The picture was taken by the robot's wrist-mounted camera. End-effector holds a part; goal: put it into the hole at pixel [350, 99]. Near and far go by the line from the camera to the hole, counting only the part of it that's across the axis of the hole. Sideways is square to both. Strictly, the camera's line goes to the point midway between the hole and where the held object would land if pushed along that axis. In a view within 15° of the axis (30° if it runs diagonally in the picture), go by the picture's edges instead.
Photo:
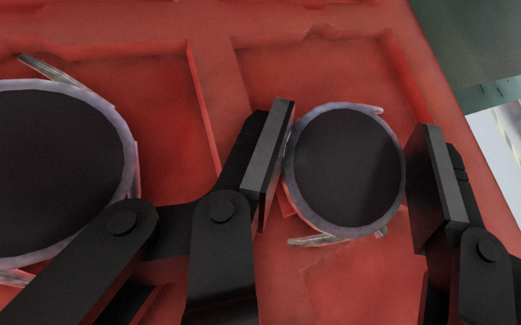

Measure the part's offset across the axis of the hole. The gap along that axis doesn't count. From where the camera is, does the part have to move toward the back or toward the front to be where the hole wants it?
back
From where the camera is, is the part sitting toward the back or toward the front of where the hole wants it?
front
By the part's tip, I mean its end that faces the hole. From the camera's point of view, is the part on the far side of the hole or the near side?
The near side
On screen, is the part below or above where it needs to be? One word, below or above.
below
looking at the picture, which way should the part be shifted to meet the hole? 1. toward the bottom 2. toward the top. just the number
2
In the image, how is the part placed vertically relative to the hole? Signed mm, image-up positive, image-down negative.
-21.7 mm
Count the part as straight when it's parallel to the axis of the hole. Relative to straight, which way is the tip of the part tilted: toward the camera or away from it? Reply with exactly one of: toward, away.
away
